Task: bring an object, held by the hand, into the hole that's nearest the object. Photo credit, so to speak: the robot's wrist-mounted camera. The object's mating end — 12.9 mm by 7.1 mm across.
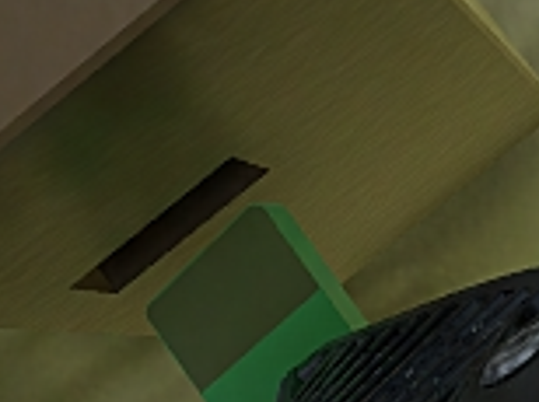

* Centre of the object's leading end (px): [208, 242]
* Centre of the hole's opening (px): [171, 227]
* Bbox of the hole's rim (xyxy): [67, 156, 270, 293]
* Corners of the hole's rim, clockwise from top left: [67, 288], [231, 156], [270, 170], [116, 293]
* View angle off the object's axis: 83 degrees
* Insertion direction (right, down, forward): [-0.59, -0.79, 0.16]
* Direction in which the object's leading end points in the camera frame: [-0.58, -0.81, 0.06]
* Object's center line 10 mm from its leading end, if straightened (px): [281, 342]
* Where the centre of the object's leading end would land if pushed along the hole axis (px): [188, 214]
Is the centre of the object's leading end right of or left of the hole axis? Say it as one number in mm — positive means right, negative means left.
2
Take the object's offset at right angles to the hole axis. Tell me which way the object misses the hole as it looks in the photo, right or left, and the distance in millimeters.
Right, 2 millimeters
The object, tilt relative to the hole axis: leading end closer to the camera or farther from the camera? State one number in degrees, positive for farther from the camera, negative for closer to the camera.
-6
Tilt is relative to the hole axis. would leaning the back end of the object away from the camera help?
no
